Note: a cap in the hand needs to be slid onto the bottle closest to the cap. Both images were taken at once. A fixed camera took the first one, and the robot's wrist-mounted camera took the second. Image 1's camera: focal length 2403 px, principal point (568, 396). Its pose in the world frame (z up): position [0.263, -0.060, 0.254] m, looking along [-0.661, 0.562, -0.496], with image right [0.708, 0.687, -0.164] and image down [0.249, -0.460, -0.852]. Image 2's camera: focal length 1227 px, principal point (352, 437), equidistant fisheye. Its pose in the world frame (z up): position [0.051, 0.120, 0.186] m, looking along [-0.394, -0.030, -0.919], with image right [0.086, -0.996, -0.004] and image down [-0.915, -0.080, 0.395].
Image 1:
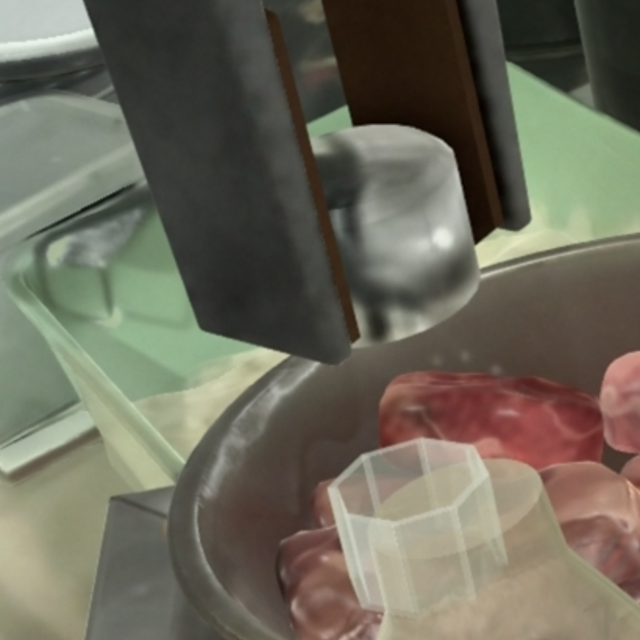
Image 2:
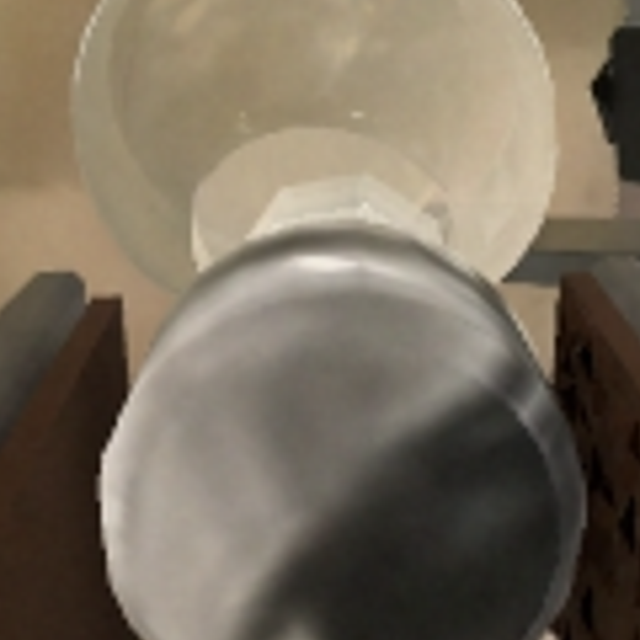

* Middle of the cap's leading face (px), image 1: (376, 293)
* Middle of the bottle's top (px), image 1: (406, 480)
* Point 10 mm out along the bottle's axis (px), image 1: (393, 423)
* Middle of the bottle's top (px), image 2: (340, 324)
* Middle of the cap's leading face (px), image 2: (340, 418)
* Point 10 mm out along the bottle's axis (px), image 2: (339, 358)
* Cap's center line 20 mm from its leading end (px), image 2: (342, 548)
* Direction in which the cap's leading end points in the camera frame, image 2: [-0.01, -0.40, 0.92]
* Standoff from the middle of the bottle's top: 32.7 mm
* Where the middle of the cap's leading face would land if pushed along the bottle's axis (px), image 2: (345, 291)
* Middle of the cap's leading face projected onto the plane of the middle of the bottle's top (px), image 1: (421, 487)
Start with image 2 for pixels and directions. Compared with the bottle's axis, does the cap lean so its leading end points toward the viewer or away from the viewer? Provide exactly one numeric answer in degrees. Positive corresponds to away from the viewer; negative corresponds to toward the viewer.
0
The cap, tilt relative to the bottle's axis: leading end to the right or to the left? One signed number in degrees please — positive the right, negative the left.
-1
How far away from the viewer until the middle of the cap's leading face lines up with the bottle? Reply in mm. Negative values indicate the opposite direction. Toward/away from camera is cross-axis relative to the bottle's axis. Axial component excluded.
3.4
